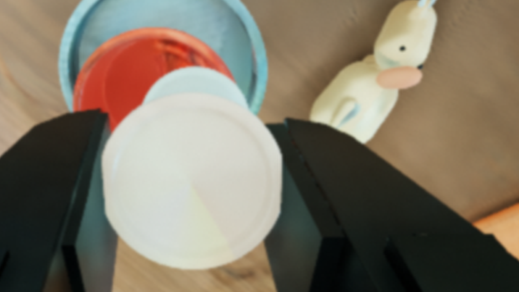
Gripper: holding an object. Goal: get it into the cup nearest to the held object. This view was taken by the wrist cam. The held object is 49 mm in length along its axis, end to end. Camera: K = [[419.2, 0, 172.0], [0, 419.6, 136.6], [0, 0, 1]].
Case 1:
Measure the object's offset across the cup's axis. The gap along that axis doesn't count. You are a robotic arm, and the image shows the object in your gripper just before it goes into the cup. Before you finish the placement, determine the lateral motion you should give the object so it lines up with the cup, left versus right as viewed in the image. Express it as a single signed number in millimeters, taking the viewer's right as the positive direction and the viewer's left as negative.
-10.9 mm
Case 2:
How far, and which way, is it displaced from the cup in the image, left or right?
10.9 mm right
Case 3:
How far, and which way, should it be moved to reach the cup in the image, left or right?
10.9 mm left
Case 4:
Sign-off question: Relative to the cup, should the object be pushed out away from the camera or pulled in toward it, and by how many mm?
Out away from the camera, 2.2 mm
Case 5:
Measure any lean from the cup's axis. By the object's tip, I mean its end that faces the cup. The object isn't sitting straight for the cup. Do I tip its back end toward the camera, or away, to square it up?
Away
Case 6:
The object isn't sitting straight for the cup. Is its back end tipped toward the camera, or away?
Toward
